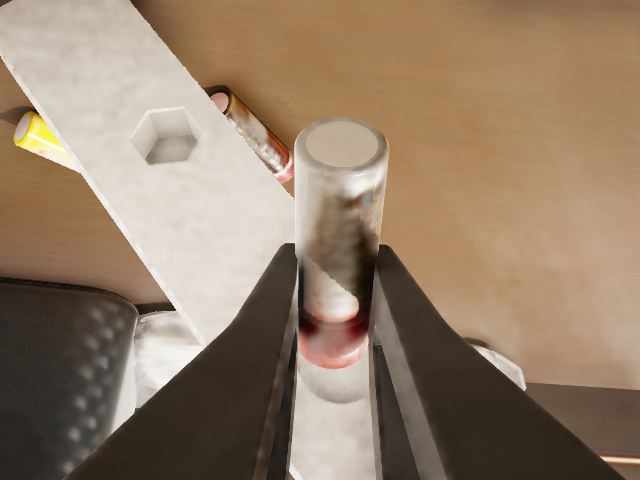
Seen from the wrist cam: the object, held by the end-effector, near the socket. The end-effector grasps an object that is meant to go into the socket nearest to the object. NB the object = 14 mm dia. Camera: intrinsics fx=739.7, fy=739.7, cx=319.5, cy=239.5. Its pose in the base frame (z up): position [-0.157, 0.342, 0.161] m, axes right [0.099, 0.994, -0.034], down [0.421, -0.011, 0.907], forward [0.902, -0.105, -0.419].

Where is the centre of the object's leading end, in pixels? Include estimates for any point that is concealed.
(331, 343)
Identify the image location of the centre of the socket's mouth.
(340, 360)
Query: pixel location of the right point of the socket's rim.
(384, 361)
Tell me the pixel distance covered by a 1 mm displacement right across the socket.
4.6
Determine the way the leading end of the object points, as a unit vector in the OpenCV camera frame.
[-0.02, 0.69, 0.72]
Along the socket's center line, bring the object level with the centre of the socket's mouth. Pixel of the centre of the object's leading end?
(331, 366)
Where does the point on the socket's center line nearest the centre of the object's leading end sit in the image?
(342, 336)
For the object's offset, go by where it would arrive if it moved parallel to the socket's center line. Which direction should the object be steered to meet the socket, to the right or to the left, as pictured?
It should be steered to the right.
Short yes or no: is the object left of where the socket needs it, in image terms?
Yes
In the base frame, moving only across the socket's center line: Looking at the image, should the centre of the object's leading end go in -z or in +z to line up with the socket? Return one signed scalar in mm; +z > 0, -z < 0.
-2
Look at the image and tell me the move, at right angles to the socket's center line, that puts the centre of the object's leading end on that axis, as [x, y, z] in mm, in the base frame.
[0.2, 2.0, -1.6]
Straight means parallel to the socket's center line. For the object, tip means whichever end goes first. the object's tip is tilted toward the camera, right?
yes
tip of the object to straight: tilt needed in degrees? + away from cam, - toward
+19°
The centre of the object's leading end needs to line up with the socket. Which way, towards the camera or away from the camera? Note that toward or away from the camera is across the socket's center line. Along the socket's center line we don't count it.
Away
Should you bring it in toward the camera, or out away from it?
Out away from it
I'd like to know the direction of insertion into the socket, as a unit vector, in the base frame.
[1.00, -0.09, 0.00]
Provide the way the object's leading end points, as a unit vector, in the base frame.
[0.94, -0.10, 0.33]
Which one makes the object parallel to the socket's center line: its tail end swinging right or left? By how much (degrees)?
Left, 1°
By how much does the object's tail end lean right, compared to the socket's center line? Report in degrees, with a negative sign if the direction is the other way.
1
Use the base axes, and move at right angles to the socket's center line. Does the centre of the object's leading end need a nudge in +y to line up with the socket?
Yes
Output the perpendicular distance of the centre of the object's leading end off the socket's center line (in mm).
3 mm
